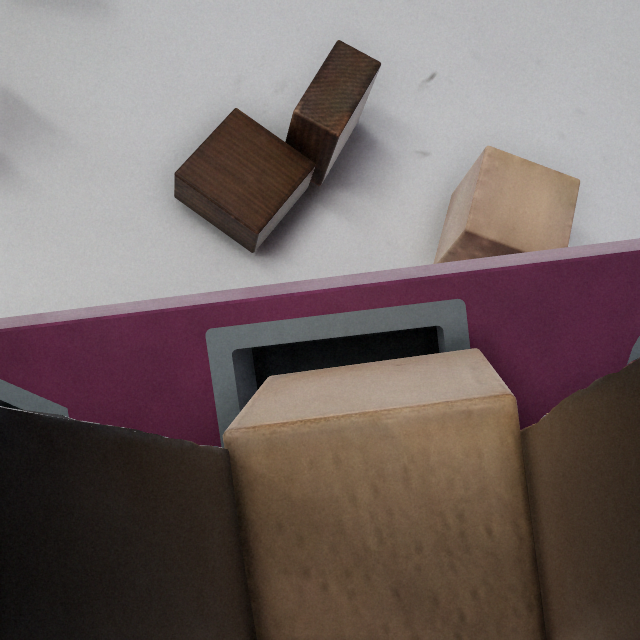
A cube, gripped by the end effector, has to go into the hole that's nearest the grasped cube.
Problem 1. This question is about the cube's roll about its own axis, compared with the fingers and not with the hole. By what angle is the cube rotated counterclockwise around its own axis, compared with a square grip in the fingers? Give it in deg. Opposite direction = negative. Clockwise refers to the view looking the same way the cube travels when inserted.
1
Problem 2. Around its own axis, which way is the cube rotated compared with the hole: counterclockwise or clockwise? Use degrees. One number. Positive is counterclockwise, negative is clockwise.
1
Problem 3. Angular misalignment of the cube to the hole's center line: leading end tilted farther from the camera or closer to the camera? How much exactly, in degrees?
Closer, 1°
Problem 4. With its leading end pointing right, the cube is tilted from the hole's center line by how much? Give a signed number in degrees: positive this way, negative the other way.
0
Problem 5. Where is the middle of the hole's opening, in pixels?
x=348, y=440
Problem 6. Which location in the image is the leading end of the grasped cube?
x=386, y=463
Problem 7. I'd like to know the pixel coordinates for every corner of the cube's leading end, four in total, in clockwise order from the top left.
x=266, y=375, x=479, y=346, x=506, y=552, x=298, y=574
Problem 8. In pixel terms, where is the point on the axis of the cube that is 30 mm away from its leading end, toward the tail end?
x=386, y=553
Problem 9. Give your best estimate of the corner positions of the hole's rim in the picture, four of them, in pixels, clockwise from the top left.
x=231, y=349, x=442, y=324, x=465, y=530, x=259, y=549
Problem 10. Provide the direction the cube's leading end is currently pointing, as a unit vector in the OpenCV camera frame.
[0.09, -0.12, 0.99]
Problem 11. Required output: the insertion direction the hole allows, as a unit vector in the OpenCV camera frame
[0.08, -0.11, 0.99]
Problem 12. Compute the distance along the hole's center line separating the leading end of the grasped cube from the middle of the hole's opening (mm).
4.6 mm
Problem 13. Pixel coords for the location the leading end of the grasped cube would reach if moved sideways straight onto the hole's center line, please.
x=347, y=448
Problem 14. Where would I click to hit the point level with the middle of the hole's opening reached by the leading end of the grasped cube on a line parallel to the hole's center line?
x=386, y=454
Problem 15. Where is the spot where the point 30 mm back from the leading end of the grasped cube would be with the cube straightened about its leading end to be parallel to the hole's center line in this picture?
x=388, y=550
